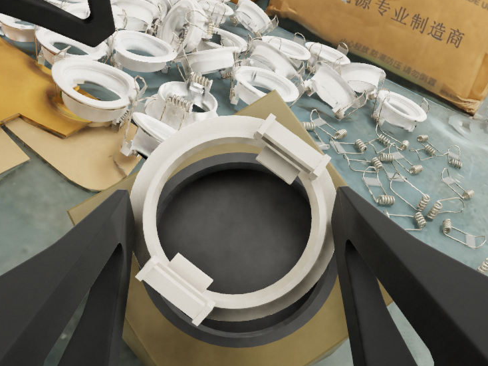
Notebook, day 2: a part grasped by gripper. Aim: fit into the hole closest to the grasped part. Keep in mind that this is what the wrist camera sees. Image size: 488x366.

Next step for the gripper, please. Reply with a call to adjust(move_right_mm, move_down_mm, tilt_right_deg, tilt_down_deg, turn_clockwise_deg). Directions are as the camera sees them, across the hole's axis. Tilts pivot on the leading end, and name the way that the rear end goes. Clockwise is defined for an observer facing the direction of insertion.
adjust(1.7, 8.5, -1, -7, 0)
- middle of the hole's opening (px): [239, 249]
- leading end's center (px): [233, 218]
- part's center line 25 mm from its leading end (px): [235, 220]
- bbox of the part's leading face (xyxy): [128, 116, 337, 319]
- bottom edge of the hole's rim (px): [239, 338]
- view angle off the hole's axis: 2°

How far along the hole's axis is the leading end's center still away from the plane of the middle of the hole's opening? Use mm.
Unclear from nearly end-on: probably 16 to 31 mm. A look from the side would help.
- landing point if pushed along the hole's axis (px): [234, 225]
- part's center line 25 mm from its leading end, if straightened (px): [233, 207]
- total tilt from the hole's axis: 7°
